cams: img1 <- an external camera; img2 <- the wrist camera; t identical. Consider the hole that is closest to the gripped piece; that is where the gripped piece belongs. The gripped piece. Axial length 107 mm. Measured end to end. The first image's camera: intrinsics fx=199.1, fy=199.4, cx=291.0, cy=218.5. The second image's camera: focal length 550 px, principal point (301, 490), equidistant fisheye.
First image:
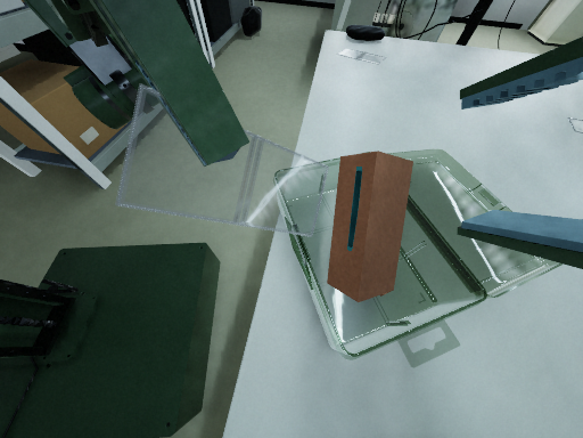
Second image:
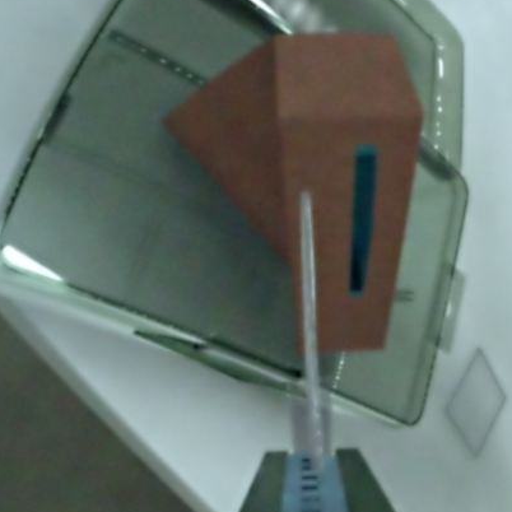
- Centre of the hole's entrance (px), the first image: (354, 209)
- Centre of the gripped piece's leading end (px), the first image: (320, 202)
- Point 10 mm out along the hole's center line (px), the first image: (344, 209)
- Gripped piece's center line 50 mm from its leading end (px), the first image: (255, 182)
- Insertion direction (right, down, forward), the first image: [0.84, 0.00, 0.54]
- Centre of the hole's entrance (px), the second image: (361, 231)
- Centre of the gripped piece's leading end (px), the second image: (309, 279)
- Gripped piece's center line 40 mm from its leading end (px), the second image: (319, 413)
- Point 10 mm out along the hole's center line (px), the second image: (366, 258)
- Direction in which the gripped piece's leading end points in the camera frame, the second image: [-0.04, -0.89, 0.46]
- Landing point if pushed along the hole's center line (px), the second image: (305, 224)
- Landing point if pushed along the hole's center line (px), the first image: (339, 203)

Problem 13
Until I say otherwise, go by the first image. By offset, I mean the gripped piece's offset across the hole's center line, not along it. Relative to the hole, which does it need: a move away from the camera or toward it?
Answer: toward

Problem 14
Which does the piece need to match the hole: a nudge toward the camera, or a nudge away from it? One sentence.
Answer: It needs a nudge toward the camera.

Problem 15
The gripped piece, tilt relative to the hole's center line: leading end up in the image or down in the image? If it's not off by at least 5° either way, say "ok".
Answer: Down

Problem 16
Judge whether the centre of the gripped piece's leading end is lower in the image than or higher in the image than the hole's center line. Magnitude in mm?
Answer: Higher, 4 mm

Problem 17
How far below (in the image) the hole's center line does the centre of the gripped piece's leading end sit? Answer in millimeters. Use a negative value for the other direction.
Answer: -4

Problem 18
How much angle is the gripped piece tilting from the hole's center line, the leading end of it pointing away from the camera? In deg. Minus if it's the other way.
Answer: +1

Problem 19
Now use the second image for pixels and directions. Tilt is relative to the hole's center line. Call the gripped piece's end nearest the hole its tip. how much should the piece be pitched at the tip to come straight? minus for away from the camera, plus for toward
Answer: +10°

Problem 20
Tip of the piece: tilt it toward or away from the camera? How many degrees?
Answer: Toward, 10°

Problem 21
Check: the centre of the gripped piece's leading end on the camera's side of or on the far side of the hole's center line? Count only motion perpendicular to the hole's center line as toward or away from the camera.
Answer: Camera's side

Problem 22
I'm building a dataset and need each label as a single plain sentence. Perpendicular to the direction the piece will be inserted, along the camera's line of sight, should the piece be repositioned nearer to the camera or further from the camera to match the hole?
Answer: It should be repositioned further from the camera.
